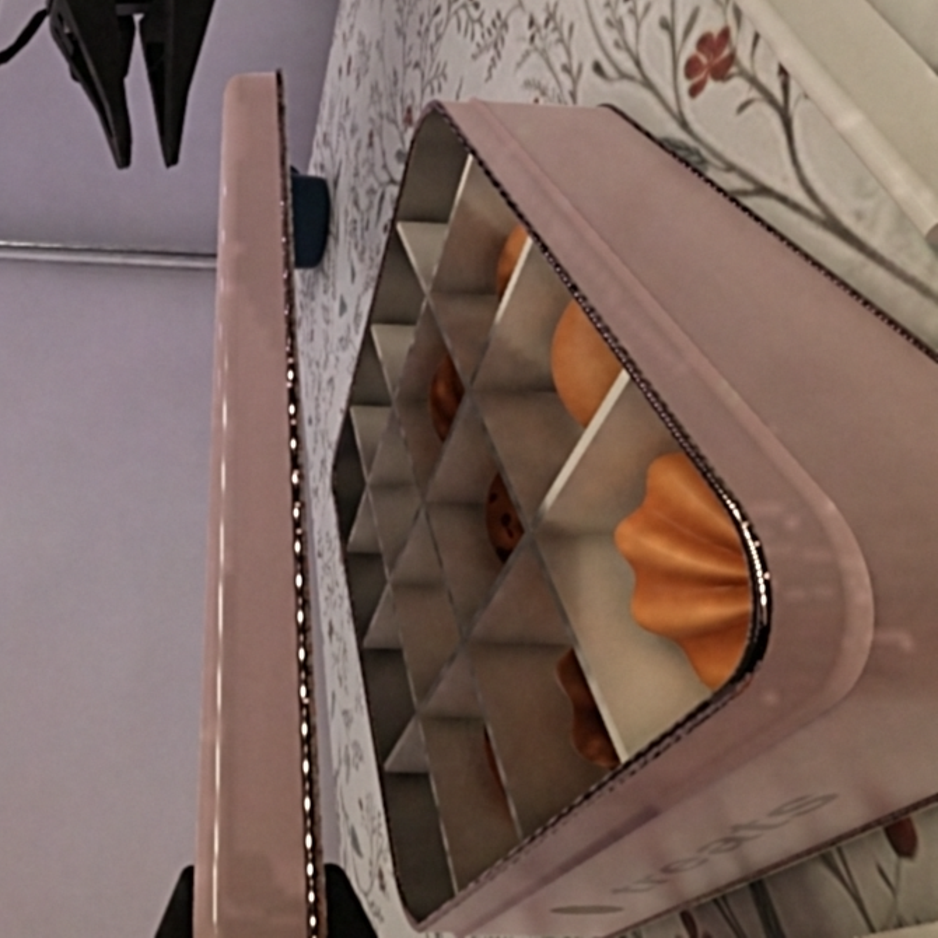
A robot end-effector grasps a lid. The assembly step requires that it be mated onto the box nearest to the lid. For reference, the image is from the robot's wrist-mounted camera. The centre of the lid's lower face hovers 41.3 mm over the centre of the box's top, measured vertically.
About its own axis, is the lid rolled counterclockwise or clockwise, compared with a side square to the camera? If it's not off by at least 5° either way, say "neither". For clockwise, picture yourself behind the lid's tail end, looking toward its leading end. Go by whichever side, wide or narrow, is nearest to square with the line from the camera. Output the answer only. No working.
Counterclockwise
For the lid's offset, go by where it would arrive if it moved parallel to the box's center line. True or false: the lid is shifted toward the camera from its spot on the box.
True
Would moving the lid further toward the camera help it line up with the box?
No
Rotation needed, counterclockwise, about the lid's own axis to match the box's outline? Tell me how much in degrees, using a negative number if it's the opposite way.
15
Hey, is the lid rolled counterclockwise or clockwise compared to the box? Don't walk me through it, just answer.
Clockwise
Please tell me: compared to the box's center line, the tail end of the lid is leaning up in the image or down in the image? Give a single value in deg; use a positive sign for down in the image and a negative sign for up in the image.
2
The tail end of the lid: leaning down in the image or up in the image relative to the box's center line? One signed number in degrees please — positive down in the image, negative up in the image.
2
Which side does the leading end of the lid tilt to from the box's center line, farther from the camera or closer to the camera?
Closer
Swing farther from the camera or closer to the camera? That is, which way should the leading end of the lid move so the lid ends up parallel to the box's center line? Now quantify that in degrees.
Farther, 6°
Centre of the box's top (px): [416, 500]
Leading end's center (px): [283, 546]
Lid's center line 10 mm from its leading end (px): [248, 546]
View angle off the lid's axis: 88°
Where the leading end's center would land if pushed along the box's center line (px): [429, 550]
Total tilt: 6°
